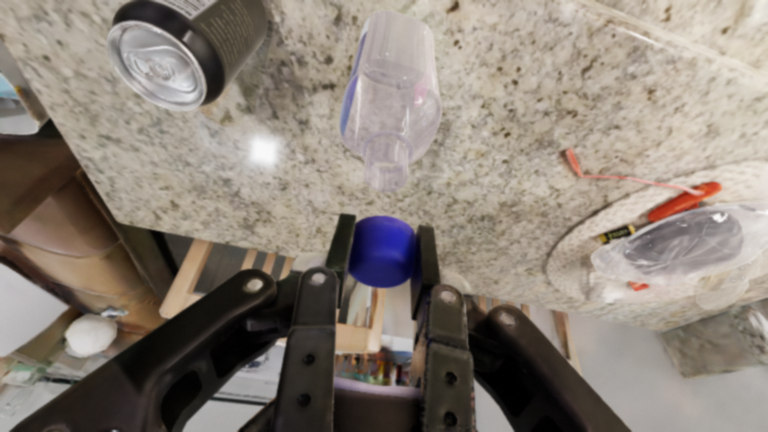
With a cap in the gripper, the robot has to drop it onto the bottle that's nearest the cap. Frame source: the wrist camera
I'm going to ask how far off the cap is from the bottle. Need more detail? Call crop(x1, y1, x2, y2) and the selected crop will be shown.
crop(280, 140, 480, 340)
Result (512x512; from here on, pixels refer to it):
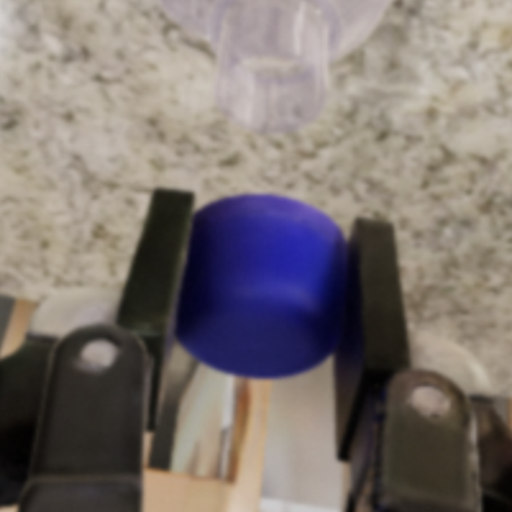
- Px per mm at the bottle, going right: 4.5

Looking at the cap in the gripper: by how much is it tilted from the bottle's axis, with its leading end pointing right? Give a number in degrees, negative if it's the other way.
1
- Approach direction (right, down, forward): [0.06, -0.76, 0.65]
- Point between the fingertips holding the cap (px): [264, 245]
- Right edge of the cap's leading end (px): [347, 255]
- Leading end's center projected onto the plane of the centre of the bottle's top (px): [276, 88]
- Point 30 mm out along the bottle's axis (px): [261, 197]
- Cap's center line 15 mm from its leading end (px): [257, 317]
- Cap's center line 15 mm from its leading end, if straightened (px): [258, 318]
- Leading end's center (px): [264, 247]
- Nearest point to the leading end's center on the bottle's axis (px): [256, 252]

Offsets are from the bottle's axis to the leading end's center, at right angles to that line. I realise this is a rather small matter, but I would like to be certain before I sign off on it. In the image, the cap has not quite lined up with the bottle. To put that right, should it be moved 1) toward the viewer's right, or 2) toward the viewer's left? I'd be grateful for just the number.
2
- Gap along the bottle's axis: 43 mm

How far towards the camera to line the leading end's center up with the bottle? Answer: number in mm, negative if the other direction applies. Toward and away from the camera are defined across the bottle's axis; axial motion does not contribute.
-2

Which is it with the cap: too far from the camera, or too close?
Too close to the camera, 2 mm.
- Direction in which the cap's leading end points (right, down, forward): [0.08, -0.75, 0.65]
